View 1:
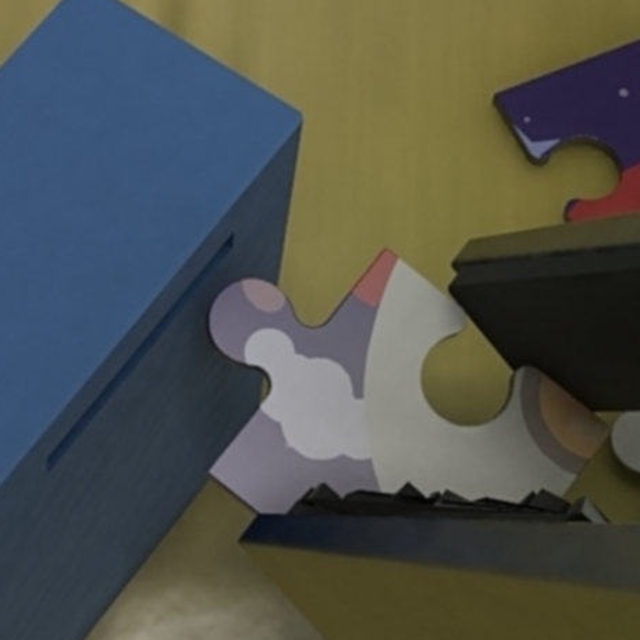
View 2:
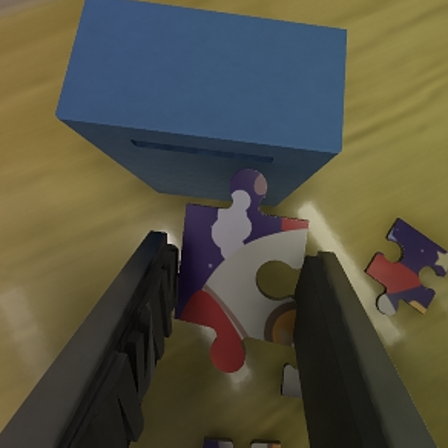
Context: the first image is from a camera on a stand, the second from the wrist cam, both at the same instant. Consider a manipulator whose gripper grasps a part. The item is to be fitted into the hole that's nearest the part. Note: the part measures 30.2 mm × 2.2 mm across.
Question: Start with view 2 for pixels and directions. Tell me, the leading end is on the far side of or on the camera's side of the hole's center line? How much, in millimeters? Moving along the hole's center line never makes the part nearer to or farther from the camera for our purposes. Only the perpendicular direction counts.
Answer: 3.2 mm to the far side

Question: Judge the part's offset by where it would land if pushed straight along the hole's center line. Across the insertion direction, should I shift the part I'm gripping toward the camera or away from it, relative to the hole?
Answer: I should shift it toward the camera.

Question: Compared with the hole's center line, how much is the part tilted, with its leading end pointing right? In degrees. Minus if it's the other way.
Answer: 0

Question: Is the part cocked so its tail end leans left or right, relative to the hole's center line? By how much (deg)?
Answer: 0 deg

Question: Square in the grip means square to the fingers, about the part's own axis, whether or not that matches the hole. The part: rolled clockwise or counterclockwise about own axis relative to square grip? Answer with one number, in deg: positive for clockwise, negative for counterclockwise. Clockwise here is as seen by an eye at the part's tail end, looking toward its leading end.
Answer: -12

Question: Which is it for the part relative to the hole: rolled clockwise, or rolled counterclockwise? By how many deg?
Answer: 13 deg counterclockwise

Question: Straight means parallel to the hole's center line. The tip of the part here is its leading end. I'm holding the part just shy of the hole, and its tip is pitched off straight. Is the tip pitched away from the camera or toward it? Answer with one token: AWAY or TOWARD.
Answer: TOWARD

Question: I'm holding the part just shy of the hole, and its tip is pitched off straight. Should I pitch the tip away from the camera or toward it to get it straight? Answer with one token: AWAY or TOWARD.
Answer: AWAY

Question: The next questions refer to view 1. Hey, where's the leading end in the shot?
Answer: [216, 295]

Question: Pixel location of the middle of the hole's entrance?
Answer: [142, 350]

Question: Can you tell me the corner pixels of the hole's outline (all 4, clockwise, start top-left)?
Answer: [234, 230], [232, 249], [47, 474], [46, 458]

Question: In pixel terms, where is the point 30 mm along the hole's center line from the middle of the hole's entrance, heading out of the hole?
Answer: [393, 513]

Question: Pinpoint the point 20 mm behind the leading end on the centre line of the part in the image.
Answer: [368, 417]

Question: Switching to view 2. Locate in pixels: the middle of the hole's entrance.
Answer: [203, 151]

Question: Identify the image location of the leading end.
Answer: [250, 168]

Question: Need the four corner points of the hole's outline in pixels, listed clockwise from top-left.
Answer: [129, 139], [274, 157], [271, 163], [135, 146]

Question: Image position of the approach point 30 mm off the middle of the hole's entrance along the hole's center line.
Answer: [183, 289]

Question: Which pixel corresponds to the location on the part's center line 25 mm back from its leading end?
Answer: [238, 269]

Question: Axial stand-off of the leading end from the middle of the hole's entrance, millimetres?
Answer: 1.3 mm

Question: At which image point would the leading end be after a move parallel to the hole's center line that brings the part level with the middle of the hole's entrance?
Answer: [251, 163]

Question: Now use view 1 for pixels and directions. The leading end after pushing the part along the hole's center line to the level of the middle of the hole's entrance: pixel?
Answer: [205, 289]

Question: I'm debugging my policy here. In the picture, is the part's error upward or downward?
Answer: Upward

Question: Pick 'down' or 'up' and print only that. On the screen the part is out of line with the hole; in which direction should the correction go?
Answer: down
